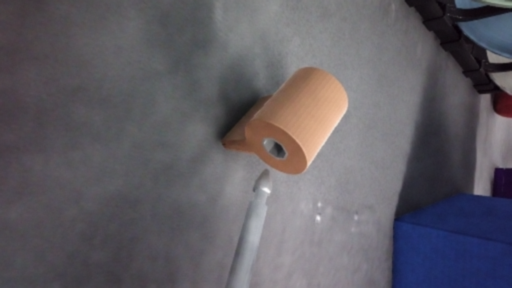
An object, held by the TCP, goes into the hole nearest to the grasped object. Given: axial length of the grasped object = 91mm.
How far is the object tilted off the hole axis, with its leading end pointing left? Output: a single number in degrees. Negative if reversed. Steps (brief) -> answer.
Leading end at (266, 170)
30 mm back along its center line: (249, 236)
If it were straight, that would be at (221, 228)
The difference has a component of 25.7 px right
At about 2.83 px/mm, that's 25.7 / 2.83 = 9.1 mm
Its rear end leans asin(9.1 / 30) = 18° that way, so its leading end points left
Answer: 18
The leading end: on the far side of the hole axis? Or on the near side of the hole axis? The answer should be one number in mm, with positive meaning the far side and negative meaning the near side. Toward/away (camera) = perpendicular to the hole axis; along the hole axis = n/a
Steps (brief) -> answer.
Leading end at (266, 170), hole at (274, 148)
Gap along the axis ≈ 10.0 mm
Pushed straight in, it lands at (279, 154)
Its miss has a component of 1.0 px to the far side
Scale that way ≈ 1.18 px/mm
Offset = 1.0 / 1.18 = 0.8 mm
Answer: 0.8
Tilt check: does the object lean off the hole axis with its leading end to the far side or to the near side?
far side
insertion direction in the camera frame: [0.57, -0.67, 0.48]
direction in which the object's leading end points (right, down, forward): [0.22, -0.70, 0.68]
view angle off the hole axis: 60 degrees
